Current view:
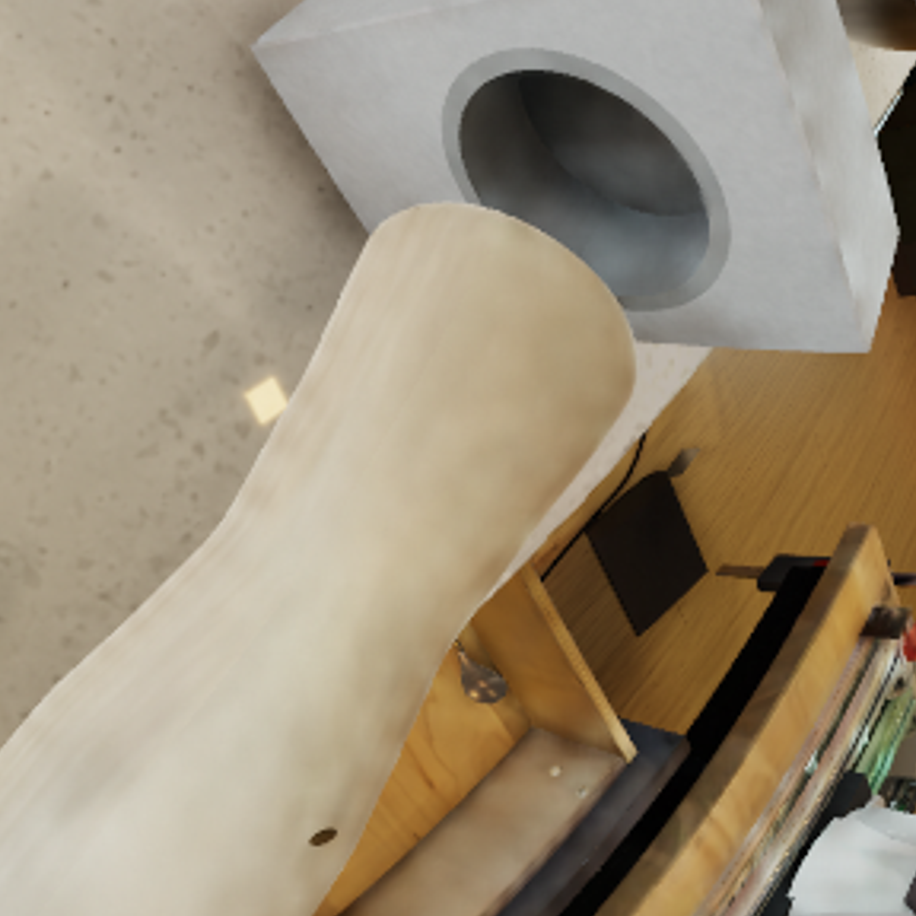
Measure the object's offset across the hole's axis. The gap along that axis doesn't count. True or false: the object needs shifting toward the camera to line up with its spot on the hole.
True
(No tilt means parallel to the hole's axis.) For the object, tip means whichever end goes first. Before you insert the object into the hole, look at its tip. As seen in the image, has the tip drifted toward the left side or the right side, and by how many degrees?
The left side, 3 degrees
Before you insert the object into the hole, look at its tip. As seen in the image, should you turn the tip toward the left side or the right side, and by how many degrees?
The right side, 3 degrees
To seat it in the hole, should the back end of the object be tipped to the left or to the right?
left
